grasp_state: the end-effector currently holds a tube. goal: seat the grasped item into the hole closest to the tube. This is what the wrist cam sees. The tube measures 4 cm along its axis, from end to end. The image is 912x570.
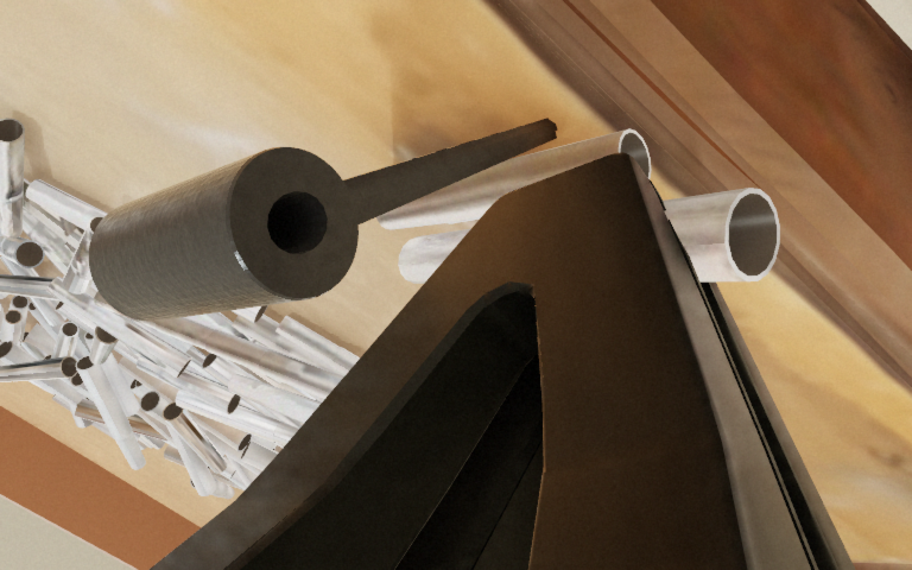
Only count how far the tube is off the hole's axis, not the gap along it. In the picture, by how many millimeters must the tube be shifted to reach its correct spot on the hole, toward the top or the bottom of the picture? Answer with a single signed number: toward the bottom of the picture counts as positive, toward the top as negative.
-7.0 mm

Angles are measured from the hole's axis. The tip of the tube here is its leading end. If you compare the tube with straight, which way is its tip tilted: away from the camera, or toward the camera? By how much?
Away from the camera, 4 degrees

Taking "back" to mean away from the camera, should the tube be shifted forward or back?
forward

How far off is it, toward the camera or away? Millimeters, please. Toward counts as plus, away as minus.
-5.5 mm

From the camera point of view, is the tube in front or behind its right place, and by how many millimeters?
Behind, 5.5 mm

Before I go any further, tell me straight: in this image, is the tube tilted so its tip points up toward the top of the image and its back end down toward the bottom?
Yes
